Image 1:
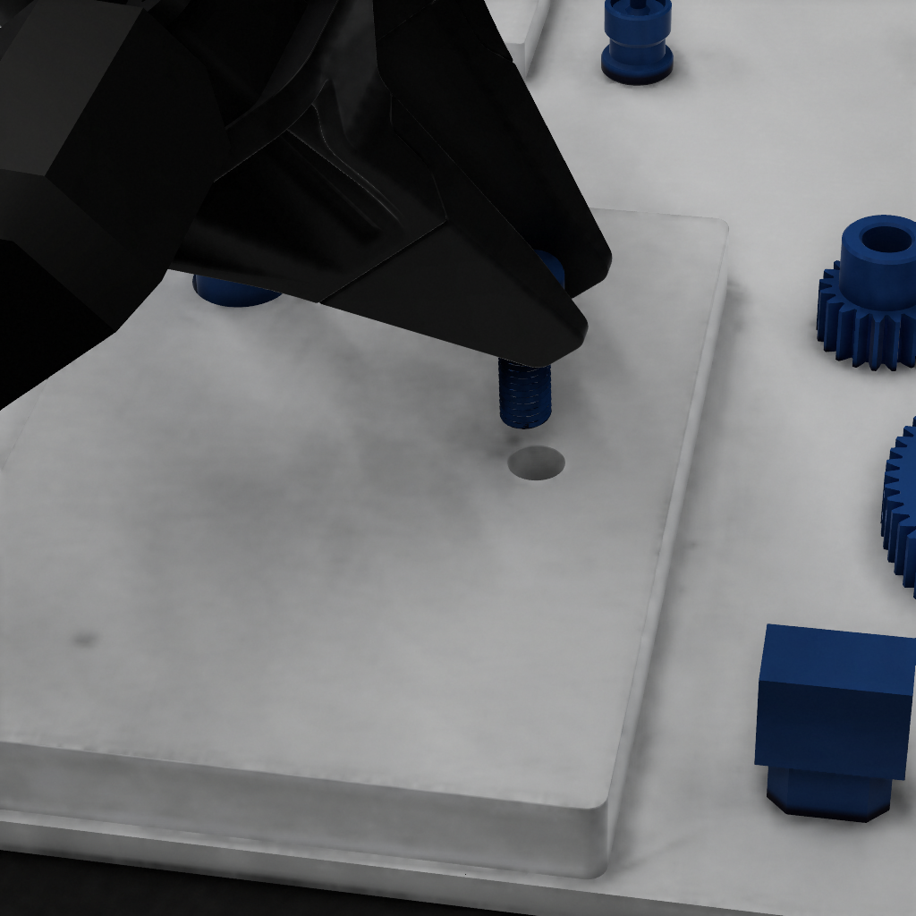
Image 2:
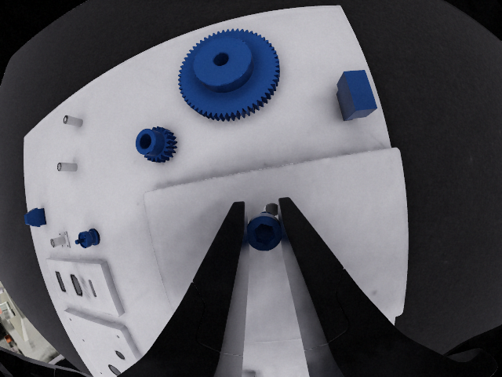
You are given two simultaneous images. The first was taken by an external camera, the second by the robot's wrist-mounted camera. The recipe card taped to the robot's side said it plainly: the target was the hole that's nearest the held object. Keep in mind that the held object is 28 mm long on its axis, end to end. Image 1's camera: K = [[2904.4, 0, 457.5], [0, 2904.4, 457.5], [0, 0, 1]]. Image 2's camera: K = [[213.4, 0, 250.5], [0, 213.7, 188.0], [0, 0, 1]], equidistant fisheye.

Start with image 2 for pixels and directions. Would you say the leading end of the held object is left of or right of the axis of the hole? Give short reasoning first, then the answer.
Leading end at (265, 219), hole at (272, 212)
Gap along the axis ≈ 7.0 mm
Pushed straight in, it lands at (266, 217)
Its miss has a component of 5.3 px left
Scale that way ≈ 1.98 px/mm
Offset = 5.3 / 1.98 = 2.7 mm
So: Left
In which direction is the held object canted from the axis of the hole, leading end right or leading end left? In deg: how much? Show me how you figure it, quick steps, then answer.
Leading end at (265, 219)
20 mm back along its center line: (264, 229)
If it were straight, that would be at (261, 229)
The difference has a component of 3.4 px right
At about 2.61 px/mm, that's 3.4 / 2.61 = 1.3 mm
Its rear end leans asin(1.3 / 20) = 4° that way, so its leading end points left
So: 4 degrees left
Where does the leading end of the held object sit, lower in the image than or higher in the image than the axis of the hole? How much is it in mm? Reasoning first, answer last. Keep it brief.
Leading end at (265, 219), hole at (272, 212)
Gap along the axis ≈ 7.0 mm
Pushed straight in, it lands at (266, 217)
Its miss has a component of 5.2 px down in the image
Scale that way ≈ 1.95 px/mm
Offset = 5.2 / 1.95 = 2.7 mm
So: 2.7 mm lower
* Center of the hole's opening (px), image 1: (536, 462)
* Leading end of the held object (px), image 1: (525, 413)
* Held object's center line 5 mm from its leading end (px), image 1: (525, 389)
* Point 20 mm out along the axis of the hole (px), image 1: (535, 358)
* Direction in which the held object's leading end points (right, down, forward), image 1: [0.03, 0.75, 0.66]
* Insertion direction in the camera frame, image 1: [0.02, 0.79, 0.61]
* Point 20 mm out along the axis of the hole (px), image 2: (269, 219)
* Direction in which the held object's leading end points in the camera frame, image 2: [0.09, -0.03, 1.00]
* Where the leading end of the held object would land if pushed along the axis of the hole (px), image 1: (526, 449)
